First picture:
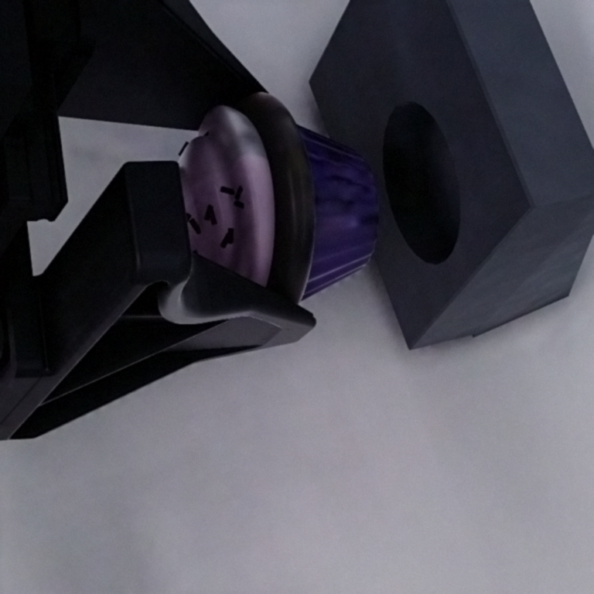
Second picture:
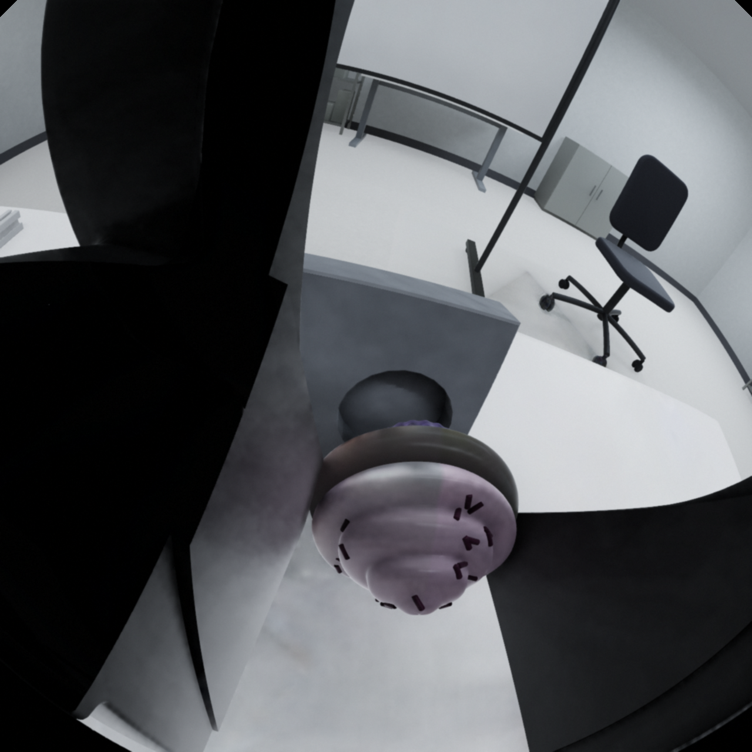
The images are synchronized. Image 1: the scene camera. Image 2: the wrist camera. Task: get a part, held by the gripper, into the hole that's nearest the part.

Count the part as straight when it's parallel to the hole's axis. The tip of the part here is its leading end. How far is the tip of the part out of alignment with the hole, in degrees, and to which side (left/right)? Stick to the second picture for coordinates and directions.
5.7 degrees, right

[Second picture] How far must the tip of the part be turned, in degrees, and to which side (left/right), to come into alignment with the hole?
5.7 degrees, left

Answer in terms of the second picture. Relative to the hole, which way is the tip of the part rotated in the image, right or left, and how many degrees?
Right, 5.7 degrees

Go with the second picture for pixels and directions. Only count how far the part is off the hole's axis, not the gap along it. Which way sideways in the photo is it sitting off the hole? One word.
right

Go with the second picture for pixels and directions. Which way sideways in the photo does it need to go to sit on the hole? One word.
left

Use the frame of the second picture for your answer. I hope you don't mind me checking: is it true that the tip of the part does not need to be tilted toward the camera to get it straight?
No

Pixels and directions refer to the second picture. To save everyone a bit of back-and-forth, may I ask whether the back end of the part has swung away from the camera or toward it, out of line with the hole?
Toward
